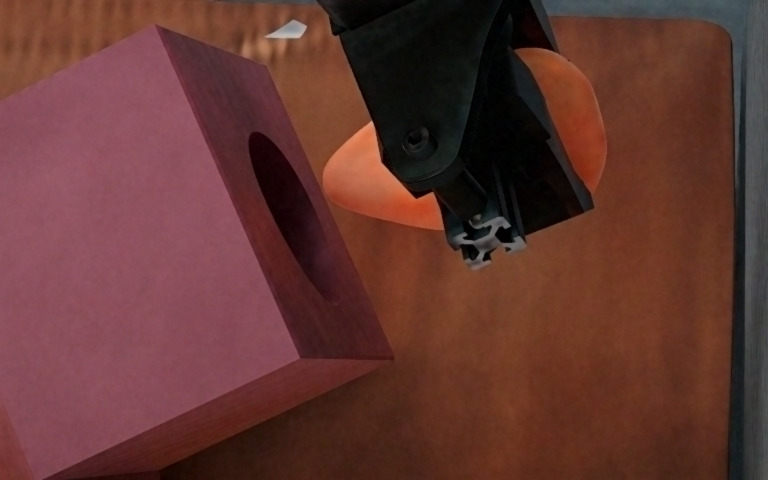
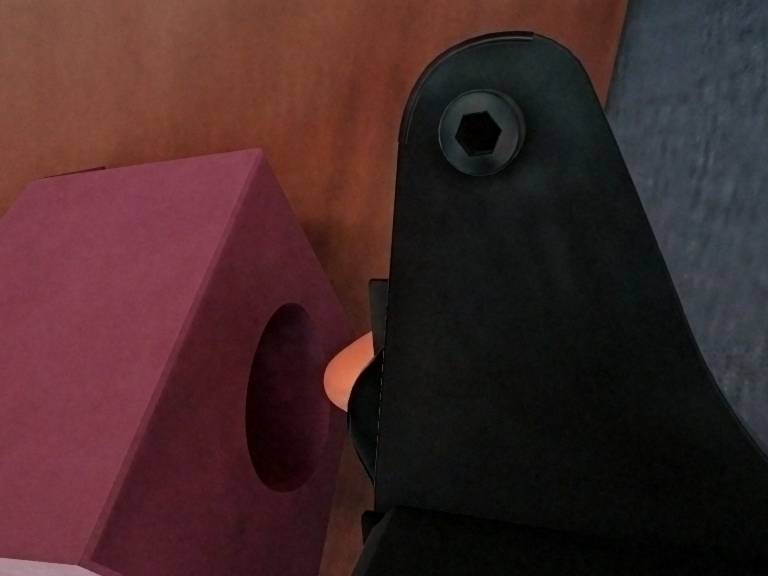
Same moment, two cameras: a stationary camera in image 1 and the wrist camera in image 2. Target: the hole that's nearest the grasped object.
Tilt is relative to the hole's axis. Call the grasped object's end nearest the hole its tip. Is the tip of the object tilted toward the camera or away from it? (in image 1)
toward
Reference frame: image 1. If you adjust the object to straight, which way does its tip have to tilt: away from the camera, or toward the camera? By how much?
Away from the camera, 10 degrees
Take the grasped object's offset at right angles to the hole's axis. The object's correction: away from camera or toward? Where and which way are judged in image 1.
Toward the camera.
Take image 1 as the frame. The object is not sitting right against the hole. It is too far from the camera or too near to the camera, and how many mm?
Too far from the camera, by 2 mm.
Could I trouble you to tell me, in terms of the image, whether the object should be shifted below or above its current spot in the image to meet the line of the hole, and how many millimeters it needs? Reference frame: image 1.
Below, 3 mm
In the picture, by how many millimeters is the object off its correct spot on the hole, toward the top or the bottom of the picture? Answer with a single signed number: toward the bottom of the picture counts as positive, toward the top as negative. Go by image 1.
-3 mm
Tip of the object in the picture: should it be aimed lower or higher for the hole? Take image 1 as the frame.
lower
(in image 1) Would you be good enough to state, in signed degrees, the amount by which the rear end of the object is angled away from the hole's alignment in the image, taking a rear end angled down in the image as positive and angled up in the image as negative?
+12°
